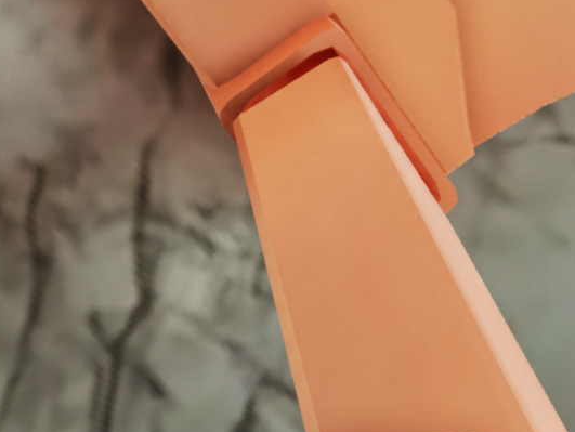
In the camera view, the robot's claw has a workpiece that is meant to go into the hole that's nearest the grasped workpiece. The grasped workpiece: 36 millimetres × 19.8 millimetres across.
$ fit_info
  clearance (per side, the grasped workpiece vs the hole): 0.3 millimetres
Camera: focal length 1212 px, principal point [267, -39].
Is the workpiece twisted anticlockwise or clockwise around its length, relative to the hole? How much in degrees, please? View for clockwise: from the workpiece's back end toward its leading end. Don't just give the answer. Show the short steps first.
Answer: Across its leading end, its midline runs from [289, 211] to [399, 143]
Matched to the hole, that would run from [291, 213] to [397, 141]
So it's rolled about 2° clockwise
=> 2° clockwise
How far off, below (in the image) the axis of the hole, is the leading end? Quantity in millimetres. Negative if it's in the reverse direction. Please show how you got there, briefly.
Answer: Leading end at [344, 177], hole at [343, 158]
Gap along the axis ≈ 9.0 mm
Pushed straight in, it lands at [327, 153]
Its miss has a component of 6.4 px toward the top of the picture
Scale that way ≈ 5.71 px/mm
Offset = 6.4 / 5.71 = 1.1 mm
=> -1.1
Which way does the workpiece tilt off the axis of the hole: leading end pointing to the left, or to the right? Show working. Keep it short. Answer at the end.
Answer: Leading end at [344, 177]
50 mm back along its center line: [424, 370]
If it were straight, that would be at [472, 366]
The difference has a component of 47.4 px to the left
At about 8.29 px/mm, that's 47.4 / 8.29 = 5.7 mm
Its back end leans asin(5.7 / 50) = 7° that way, so its leading end points to the right
=> right
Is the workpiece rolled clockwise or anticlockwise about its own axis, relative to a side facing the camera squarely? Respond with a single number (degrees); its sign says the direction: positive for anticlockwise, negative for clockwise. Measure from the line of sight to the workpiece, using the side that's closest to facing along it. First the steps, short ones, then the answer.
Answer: Across its leading end, its midline runs from [289, 211] to [399, 143]
Square to the camera, that would run from [284, 202] to [403, 152]
So it's rolled about 10° anticlockwise
=> 10
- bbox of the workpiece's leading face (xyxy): [227, 52, 455, 296]
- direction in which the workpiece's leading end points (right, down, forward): [-0.12, -0.27, 0.96]
